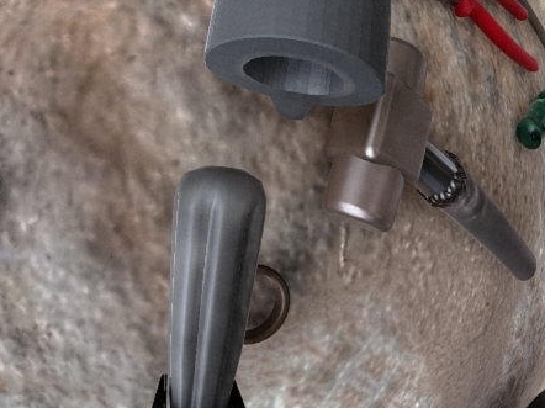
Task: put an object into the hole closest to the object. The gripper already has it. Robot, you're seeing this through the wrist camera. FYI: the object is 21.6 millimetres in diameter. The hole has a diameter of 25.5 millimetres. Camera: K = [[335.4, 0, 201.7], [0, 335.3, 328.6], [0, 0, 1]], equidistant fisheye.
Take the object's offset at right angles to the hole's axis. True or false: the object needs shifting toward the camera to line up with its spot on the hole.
False
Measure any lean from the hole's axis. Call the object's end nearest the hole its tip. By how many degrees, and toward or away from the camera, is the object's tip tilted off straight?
2 degrees, away from the camera.
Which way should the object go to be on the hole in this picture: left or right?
right
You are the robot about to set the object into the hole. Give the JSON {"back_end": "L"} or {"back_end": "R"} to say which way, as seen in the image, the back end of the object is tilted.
{"back_end": "R"}
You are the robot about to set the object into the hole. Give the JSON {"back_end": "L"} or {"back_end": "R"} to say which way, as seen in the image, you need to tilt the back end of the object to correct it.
{"back_end": "L"}
